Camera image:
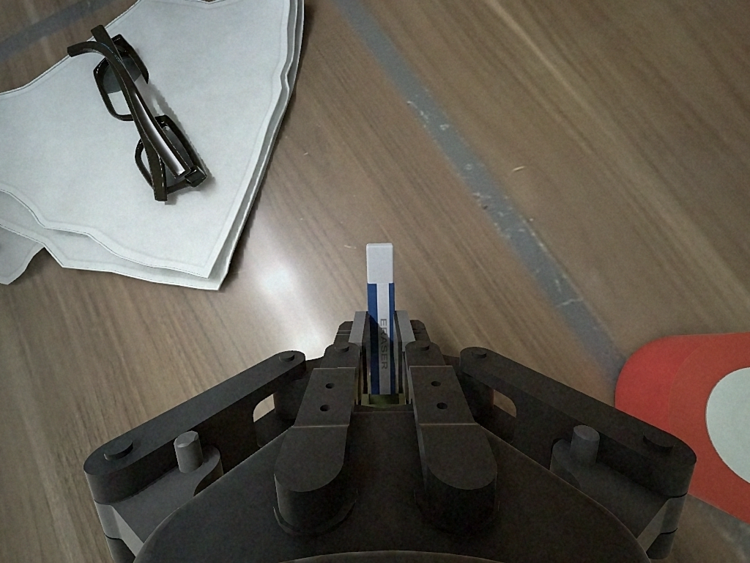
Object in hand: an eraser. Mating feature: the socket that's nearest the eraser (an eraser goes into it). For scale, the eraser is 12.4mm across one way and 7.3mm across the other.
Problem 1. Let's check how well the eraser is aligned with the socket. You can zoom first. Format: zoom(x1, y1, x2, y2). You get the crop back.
zoom(320, 290, 450, 420)
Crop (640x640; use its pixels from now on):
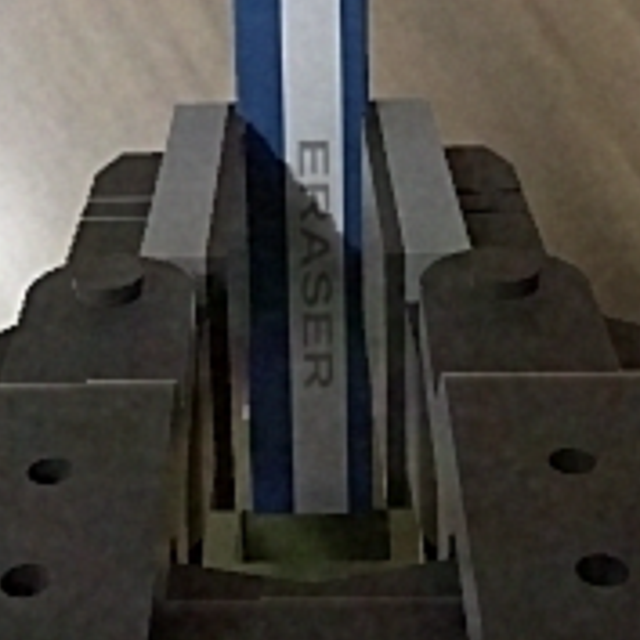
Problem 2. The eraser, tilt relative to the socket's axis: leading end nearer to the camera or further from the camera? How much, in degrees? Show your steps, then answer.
If it were straight, the eraser would be seen about 62° from end-on
It's seen about 56° from end-on
Its rear end leans 62 - 56 = 6° nearer to the camera, so its leading end points further from the camera
Answer: Further, 6°
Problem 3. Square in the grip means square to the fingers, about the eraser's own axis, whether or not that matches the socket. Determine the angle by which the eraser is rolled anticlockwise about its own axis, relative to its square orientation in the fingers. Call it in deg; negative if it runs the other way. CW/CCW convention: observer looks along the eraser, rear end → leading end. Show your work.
Across its leading end, its midline runs from x=251, y=496 to x=371, y=493
Square in the fingers, that would run from x=251, y=496 to x=371, y=494
So it's rolled about 1° anticlockwise
Answer: +1
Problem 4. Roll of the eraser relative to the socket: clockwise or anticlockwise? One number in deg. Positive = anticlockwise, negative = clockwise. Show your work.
Across its leading end, its midline runs from x=251, y=496 to x=371, y=493
Matched to the socket, that would run from x=251, y=494 to x=372, y=495
So it's rolled about 3° anticlockwise
Answer: +3
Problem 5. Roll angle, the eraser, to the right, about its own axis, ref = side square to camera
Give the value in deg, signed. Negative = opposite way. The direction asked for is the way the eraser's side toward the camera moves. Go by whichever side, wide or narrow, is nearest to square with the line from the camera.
+1
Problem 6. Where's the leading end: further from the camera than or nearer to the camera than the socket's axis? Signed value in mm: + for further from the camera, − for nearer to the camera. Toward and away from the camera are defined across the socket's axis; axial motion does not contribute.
+4.8
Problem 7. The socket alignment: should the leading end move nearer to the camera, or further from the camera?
Nearer
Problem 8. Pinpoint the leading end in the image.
x=311, y=495
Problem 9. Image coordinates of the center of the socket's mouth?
x=313, y=534
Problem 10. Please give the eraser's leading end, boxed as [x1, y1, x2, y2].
[251, 473, 374, 518]
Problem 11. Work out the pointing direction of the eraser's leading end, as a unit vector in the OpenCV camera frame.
[0.03, 0.96, 0.27]
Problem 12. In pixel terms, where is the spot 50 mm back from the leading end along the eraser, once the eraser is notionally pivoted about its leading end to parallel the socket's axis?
x=291, y=19
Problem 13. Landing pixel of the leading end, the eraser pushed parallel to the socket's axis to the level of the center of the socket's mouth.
x=312, y=511
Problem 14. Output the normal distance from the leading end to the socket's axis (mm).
4.8 mm
